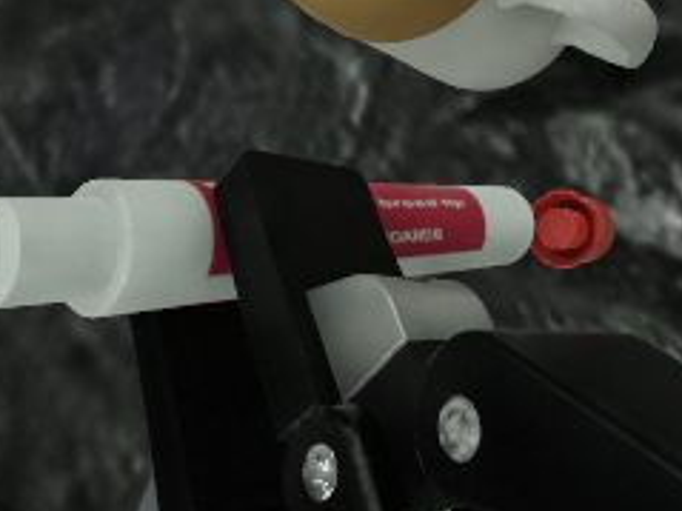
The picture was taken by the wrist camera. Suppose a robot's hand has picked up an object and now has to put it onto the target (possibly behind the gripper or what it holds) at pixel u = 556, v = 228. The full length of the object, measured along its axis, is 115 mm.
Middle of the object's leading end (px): [503, 225]
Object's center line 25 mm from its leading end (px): [432, 229]
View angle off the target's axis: 16 deg

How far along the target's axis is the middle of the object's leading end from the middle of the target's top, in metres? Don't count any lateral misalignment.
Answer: Can't tell exactly from this far: roughly 0.0090 to 0.0290 m. A closer look would settle it.
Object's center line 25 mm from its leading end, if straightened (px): [460, 224]
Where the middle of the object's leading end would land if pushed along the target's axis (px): [522, 225]

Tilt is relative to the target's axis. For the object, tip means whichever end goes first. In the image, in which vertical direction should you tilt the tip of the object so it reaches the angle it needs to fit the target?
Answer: Down

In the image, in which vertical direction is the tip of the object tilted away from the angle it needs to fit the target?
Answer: Up

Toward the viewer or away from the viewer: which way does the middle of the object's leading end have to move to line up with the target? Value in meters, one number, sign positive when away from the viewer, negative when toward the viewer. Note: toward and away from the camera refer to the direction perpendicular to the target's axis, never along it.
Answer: -0.0084

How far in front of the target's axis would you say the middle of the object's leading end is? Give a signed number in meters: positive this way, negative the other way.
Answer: -0.0084

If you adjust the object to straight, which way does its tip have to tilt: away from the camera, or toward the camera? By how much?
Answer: Away from the camera, 14 degrees

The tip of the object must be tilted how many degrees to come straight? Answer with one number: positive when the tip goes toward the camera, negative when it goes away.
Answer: -14°
